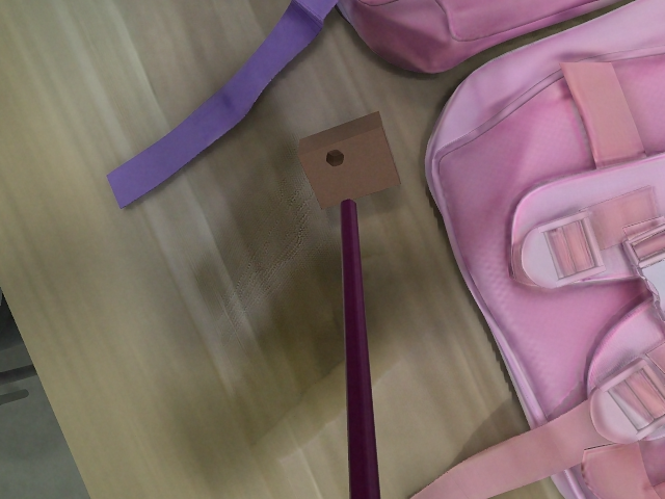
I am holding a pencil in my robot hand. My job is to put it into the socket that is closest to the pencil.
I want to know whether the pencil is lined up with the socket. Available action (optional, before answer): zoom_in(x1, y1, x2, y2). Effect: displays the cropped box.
zoom_in(260, 120, 410, 270)
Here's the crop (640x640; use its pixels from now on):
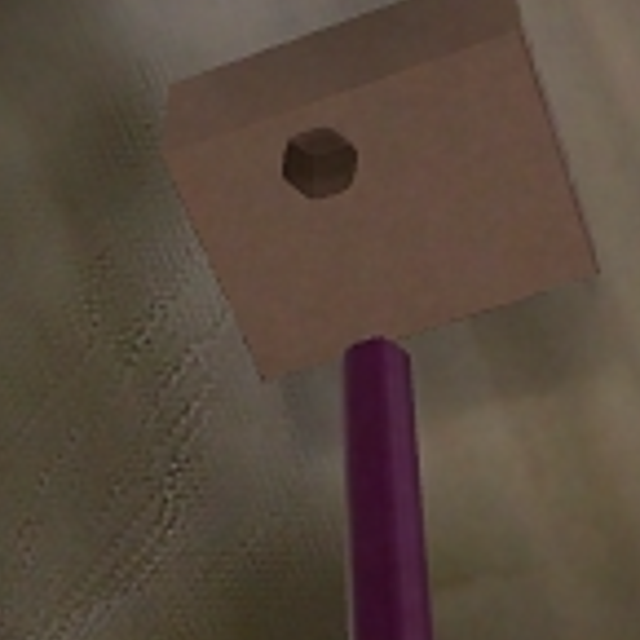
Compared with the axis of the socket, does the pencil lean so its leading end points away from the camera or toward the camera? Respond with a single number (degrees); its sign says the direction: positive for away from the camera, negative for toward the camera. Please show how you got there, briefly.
If it were straight, the pencil would be seen about 31° from end-on
It's seen about 35° from end-on
Its tail end leans 35 - 31 = 4° away from the camera, so its leading end points toward the camera
Answer: -4
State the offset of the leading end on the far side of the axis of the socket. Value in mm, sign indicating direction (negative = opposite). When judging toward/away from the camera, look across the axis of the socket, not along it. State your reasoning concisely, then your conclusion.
Leading end at [374, 364], socket at [319, 163]
Gap along the axis ≈ 45.4 mm
Pushed straight in, it lands at [365, 185]
Its miss has a component of 23.6 px away from the camera
Scale that way ≈ 7.06 px/mm
Offset = 23.6 / 7.06 = 3.3 mm
Answer: 3.3
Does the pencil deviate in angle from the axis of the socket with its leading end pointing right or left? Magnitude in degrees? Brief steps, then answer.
Leading end at [374, 364]
30 mm back along its center line: [384, 536]
If it were straight, that would be at [382, 519]
The difference has a component of 2.0 px right
At about 10.03 px/mm, that's 2.0 / 10.03 = 0.2 mm
Its tail end leans asin(0.2 / 30) = 0° that way
Answer: 0 degrees
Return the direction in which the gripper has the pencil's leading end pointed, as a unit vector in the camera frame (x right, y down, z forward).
[-0.01, -0.65, 0.76]
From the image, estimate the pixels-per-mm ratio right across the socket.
7.7
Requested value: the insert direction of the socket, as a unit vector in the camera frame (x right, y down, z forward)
[0.00, -0.59, 0.81]
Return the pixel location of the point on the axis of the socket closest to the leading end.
[321, 339]
